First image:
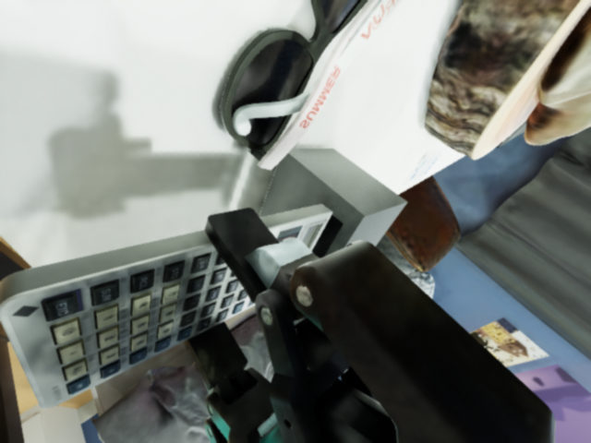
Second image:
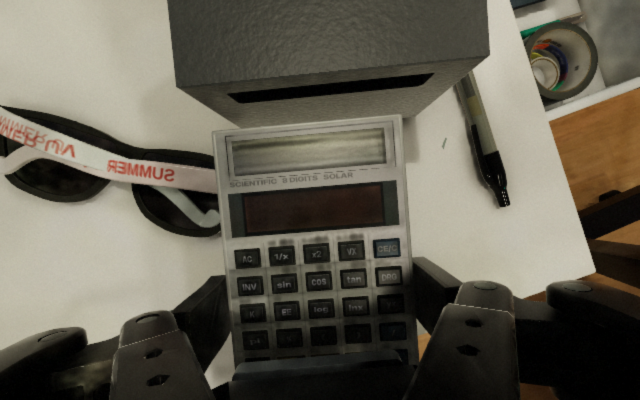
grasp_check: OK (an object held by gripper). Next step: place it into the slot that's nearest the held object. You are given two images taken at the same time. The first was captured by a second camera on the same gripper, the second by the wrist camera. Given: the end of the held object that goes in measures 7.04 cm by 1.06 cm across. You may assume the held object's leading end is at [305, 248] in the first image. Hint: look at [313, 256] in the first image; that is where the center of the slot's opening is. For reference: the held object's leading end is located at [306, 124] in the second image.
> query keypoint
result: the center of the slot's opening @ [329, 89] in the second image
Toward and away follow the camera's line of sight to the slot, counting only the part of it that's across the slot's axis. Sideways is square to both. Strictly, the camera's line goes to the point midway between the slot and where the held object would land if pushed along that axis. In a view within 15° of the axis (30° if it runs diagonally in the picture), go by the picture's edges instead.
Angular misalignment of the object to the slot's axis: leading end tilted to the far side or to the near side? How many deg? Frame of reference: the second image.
0°
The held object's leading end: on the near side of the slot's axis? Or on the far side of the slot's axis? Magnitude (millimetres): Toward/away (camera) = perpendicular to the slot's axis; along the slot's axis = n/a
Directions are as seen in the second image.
Far side, 3.0 mm
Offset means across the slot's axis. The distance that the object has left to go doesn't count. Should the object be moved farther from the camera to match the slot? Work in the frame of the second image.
No
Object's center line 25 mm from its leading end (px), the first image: [277, 259]
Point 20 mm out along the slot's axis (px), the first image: [294, 265]
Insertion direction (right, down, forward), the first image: [0.69, -0.19, 0.69]
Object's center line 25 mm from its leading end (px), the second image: [311, 190]
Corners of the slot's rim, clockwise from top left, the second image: [226, 93], [435, 72], [423, 85], [238, 104]
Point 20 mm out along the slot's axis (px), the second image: [333, 143]
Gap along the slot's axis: 11.5 mm
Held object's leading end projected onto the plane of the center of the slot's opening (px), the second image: [303, 94]
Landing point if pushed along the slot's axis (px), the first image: [316, 244]
